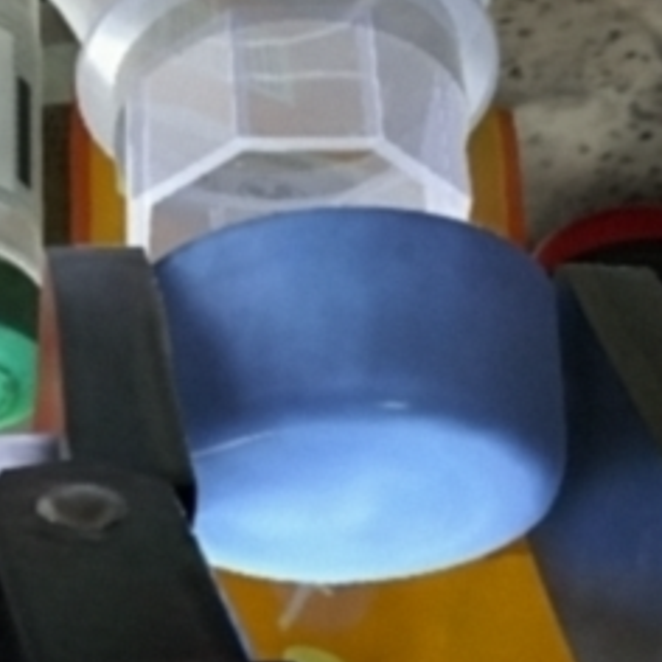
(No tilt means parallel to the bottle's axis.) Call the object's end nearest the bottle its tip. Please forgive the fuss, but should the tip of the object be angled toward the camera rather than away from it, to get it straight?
No

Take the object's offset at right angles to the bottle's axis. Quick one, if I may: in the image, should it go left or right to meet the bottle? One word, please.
left

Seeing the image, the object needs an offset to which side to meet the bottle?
The left

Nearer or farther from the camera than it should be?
farther

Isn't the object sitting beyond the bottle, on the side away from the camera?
Yes

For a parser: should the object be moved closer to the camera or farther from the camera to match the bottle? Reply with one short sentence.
It should be moved closer to the camera.
